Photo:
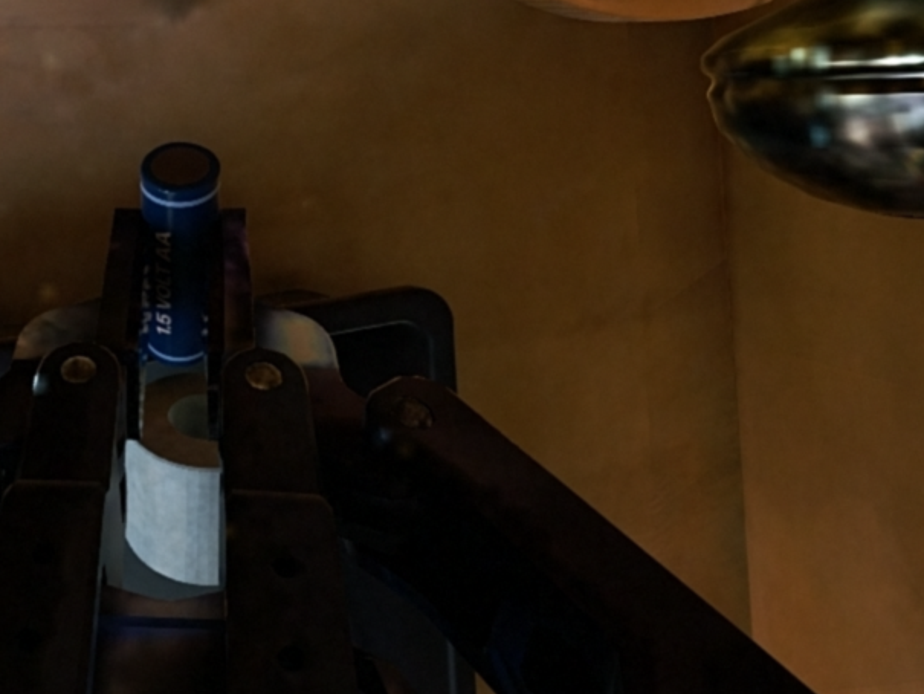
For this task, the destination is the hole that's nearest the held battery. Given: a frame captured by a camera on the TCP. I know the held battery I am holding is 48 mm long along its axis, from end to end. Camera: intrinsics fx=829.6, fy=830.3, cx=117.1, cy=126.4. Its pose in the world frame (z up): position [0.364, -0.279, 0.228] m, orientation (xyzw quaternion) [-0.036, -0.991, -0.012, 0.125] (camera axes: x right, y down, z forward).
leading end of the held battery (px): (178, 343)
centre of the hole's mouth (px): (204, 416)
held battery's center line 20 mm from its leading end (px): (178, 275)
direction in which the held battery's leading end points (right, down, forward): [0.05, 0.81, 0.58]
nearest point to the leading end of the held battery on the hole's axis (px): (205, 344)
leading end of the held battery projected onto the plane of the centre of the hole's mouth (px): (177, 414)

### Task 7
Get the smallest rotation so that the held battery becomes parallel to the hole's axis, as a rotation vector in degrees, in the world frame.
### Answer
[18, -2, -7]

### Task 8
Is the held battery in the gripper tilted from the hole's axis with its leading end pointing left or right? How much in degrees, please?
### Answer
1° right

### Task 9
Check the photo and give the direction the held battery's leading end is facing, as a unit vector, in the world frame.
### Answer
[-0.13, 0.84, -0.54]

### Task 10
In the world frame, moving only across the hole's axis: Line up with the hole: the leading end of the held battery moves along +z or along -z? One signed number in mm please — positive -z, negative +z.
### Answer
-2

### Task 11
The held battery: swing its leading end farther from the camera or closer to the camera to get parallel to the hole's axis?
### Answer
closer

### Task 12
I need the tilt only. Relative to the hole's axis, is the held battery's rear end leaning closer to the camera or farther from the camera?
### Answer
closer

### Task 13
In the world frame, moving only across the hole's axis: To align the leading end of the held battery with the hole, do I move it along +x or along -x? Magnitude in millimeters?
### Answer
5 mm -x

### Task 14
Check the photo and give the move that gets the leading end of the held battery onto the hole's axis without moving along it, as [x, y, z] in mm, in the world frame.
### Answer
[-5.3, 0.5, 1.9]
